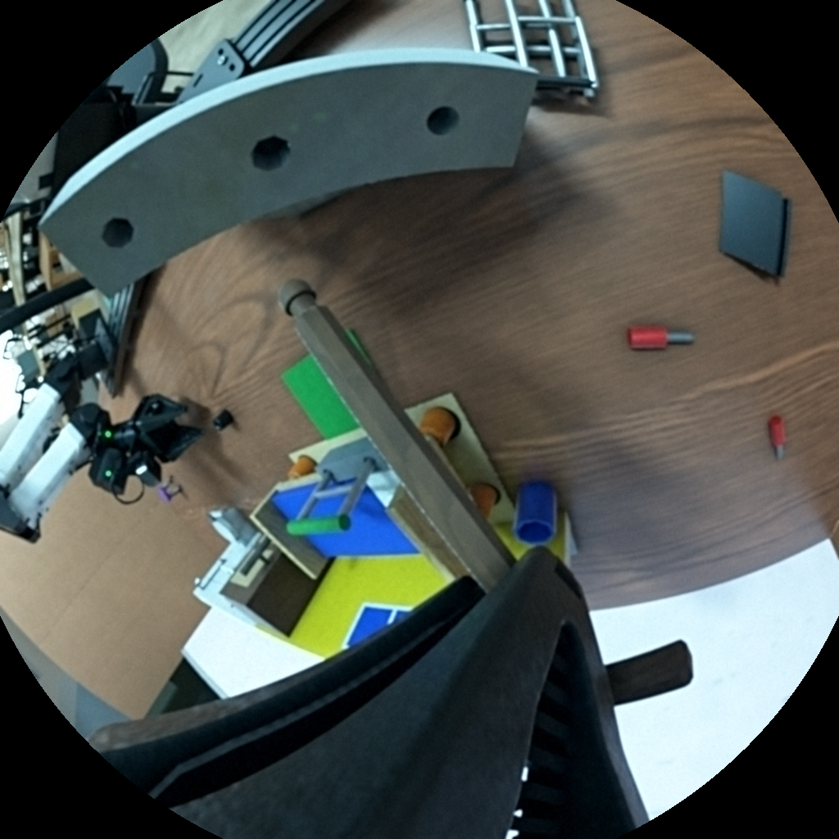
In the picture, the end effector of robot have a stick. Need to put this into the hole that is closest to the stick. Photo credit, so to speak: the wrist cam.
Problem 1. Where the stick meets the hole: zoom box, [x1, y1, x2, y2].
[80, 0, 450, 370]
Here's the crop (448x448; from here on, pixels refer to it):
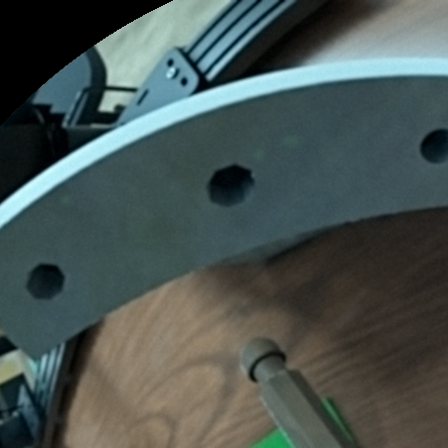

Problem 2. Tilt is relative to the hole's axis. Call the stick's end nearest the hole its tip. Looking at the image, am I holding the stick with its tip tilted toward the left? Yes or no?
Yes

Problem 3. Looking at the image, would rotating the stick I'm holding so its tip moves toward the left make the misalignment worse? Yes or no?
Yes

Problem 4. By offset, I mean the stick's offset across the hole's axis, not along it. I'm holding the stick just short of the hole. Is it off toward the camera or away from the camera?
It's off away from the camera.

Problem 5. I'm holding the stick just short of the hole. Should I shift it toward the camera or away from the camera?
I should shift it toward the camera.

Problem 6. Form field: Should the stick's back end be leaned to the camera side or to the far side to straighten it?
The back end should be leaned 1.8° to the camera side.

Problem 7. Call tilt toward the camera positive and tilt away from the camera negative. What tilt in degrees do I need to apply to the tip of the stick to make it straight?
-1.8°

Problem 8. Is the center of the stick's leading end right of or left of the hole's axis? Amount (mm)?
left, 1.9 mm

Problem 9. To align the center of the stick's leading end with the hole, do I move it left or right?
right
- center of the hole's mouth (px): (230, 186)
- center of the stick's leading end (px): (254, 347)
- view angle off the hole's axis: 21.9°
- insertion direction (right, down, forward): [-0.38, -0.89, 0.25]
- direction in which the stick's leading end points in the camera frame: [-0.60, -0.79, 0.14]
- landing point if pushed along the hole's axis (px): (227, 205)
